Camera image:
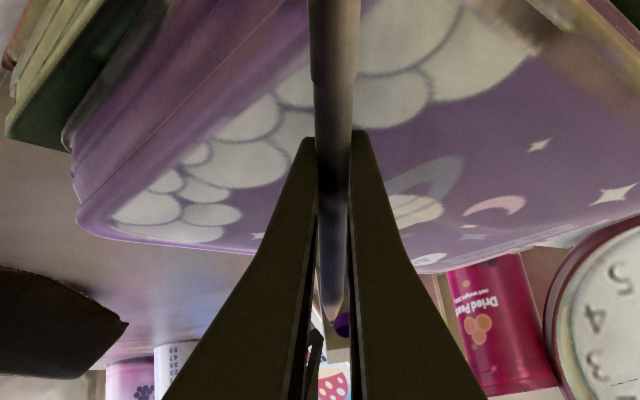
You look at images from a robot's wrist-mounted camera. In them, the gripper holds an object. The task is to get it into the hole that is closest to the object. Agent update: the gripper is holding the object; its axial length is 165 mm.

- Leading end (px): (331, 324)
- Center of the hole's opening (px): (346, 325)
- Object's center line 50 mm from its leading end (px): (331, 256)
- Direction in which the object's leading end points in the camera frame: [0.02, 0.56, 0.83]
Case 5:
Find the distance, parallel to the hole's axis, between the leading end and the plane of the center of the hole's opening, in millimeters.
Unclear when looking along the axis: probably 0 to 13 mm. A look from the side would settle it.
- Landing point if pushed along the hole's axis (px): (331, 325)
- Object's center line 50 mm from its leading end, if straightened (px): (331, 291)
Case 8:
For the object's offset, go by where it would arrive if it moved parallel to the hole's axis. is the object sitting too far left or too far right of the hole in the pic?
too far left
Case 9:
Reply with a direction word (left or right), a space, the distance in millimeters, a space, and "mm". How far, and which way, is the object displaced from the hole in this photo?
left 5.3 mm
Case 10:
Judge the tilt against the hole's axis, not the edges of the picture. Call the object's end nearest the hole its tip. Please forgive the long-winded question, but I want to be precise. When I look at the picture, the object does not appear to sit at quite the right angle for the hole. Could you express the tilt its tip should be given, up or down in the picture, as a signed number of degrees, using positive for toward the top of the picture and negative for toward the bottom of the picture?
+11.2°
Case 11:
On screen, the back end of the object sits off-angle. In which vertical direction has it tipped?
Up
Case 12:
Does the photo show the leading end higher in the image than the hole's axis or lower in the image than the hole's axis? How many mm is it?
Lower, 0.3 mm
